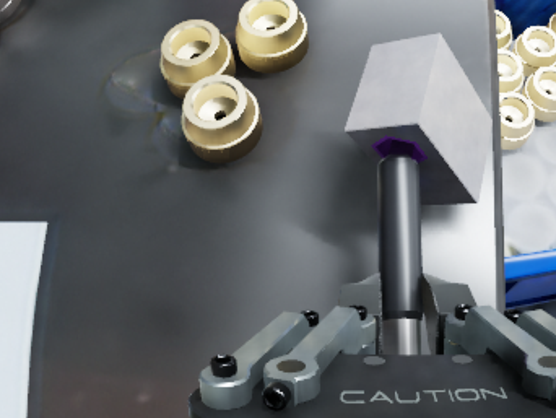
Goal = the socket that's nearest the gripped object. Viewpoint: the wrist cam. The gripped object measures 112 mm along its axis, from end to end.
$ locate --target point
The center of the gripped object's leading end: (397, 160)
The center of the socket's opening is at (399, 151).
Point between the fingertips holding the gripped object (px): (400, 280)
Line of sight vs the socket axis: 60°
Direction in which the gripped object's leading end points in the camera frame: [-0.01, -0.90, 0.44]
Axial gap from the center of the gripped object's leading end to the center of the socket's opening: 2.7 mm
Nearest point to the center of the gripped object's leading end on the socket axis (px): (397, 157)
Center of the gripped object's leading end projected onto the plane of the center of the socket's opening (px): (399, 154)
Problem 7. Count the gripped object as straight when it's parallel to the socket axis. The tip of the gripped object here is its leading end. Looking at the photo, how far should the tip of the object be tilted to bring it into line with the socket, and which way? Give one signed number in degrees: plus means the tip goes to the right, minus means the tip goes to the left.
15°
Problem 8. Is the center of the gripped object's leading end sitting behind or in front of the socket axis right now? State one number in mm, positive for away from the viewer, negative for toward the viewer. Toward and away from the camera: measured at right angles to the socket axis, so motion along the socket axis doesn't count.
2.3
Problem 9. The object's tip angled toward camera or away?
toward
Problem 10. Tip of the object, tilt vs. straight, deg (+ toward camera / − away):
4°
